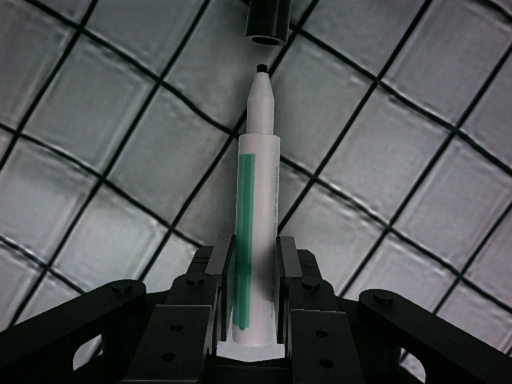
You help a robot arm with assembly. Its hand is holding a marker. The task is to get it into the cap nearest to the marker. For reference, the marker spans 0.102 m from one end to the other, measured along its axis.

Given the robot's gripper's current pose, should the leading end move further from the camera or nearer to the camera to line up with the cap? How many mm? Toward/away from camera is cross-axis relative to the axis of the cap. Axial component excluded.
1.9 mm nearer
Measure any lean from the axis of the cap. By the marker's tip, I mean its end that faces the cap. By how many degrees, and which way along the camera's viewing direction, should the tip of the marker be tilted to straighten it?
11° toward the camera
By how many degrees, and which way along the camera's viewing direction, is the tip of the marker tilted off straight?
11° away from the camera
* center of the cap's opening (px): [265, 41]
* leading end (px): [262, 66]
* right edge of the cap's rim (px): [279, 43]
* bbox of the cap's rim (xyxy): [252, 37, 279, 44]
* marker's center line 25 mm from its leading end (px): [259, 131]
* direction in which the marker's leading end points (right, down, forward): [0.04, -1.00, 0.06]
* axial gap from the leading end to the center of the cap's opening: 8.7 mm
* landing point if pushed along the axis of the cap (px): [265, 42]
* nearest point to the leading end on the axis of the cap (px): [262, 65]
